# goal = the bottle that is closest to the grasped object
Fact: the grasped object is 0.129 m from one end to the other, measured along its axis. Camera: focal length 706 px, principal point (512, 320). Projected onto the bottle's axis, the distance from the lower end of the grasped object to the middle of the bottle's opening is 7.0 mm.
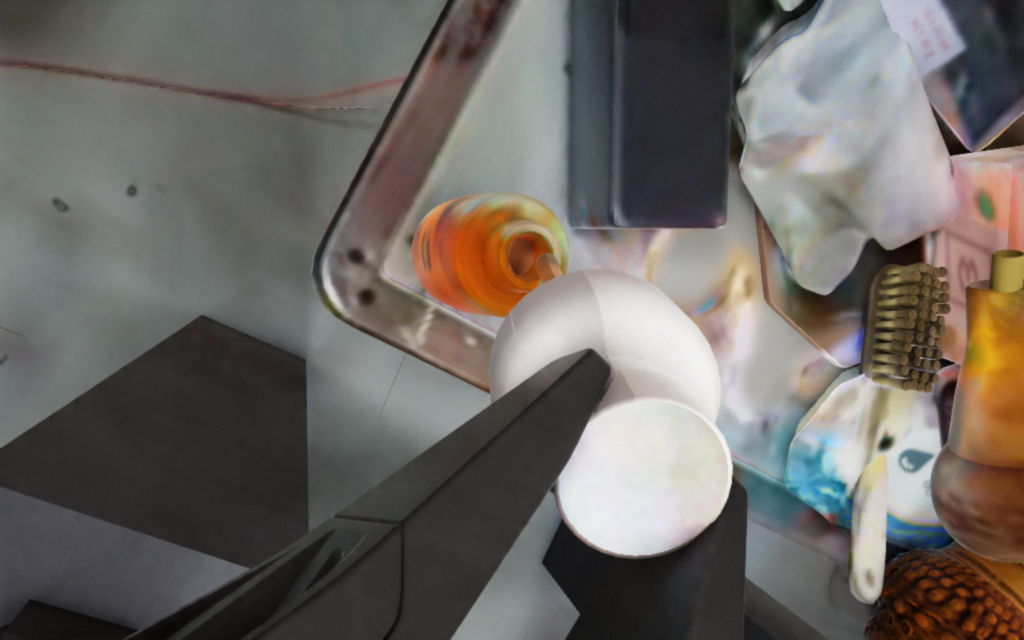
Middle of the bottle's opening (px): (531, 256)
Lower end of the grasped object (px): (546, 263)
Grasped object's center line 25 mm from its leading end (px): (555, 281)
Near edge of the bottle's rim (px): (508, 255)
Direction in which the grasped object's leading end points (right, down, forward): [-0.05, -0.27, 0.96]
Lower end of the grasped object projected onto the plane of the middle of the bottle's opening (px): (539, 263)
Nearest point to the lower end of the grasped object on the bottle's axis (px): (538, 257)

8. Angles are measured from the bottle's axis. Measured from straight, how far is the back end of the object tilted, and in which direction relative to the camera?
13°, toward the camera

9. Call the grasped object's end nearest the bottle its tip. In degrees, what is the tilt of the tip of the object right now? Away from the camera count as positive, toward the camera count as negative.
+13°

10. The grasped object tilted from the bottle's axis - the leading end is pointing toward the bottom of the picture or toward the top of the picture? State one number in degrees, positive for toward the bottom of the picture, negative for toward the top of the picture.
-10

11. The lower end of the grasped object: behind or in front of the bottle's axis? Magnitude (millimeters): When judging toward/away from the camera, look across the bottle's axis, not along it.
2.7 mm behind

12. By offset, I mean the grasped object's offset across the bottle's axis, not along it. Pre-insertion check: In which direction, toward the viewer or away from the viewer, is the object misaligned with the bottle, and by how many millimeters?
Away from the viewer, 2.7 mm
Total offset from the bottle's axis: 3.3 mm
